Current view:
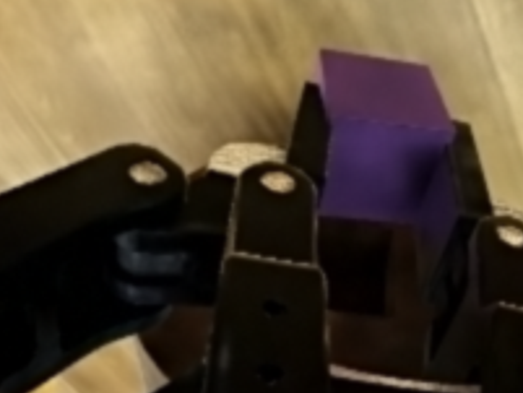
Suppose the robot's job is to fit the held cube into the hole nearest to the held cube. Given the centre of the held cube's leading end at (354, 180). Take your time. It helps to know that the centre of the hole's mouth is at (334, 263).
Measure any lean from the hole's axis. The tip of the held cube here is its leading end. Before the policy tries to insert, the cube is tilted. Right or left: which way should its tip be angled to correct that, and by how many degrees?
Right, 7 degrees
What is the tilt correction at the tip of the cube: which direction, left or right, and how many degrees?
Right, 7°
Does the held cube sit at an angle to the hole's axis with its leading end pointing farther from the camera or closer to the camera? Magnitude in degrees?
0°
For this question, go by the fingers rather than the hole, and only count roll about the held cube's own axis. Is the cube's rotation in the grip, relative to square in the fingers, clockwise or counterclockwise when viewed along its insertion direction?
Counterclockwise
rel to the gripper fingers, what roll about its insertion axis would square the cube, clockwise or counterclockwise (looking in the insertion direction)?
clockwise
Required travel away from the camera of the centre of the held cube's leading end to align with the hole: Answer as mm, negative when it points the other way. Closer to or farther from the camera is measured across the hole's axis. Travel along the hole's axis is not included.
-13.1
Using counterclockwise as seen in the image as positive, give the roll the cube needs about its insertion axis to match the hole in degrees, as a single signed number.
-10
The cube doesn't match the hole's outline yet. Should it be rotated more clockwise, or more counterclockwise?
It should be rotated more clockwise.
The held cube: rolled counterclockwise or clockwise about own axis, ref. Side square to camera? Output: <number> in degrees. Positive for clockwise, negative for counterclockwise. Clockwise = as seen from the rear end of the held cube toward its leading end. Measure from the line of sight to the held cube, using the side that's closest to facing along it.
-19
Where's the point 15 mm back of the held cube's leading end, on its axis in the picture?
(371, 128)
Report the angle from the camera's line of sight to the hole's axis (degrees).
44
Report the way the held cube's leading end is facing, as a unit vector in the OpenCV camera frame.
[-0.25, 0.84, 0.48]
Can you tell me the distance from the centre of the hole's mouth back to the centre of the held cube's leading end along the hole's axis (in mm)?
14.0
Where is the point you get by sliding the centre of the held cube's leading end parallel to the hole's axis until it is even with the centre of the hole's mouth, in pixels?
(347, 225)
